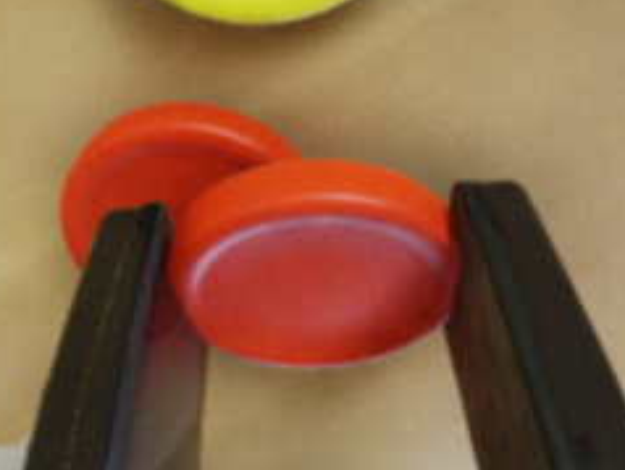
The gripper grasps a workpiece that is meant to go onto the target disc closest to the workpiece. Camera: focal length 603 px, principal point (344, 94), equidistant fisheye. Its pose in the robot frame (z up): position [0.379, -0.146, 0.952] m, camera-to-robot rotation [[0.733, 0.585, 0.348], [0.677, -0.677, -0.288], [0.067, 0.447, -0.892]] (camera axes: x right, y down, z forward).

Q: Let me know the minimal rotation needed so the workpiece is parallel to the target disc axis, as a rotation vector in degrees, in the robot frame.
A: [-8, -7, 0]
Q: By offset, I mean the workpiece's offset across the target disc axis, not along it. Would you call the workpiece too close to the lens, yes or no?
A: Yes
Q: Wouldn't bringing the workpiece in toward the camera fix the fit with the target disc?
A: No
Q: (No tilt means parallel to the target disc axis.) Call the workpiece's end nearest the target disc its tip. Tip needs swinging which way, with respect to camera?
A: Away from the camera.
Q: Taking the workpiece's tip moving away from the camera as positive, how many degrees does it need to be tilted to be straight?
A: 11°
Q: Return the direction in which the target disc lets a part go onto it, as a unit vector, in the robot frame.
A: [0.00, 0.00, -1.00]
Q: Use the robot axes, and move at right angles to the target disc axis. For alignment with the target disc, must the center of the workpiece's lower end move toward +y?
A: No
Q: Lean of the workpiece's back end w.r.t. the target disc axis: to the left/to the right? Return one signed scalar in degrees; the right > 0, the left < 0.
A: 2
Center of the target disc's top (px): (188, 244)
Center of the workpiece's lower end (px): (315, 260)
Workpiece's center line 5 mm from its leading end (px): (317, 297)
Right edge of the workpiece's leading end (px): (453, 264)
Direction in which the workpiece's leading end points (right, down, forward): [-0.07, -0.61, 0.79]
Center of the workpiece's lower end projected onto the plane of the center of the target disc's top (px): (314, 241)
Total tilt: 11°
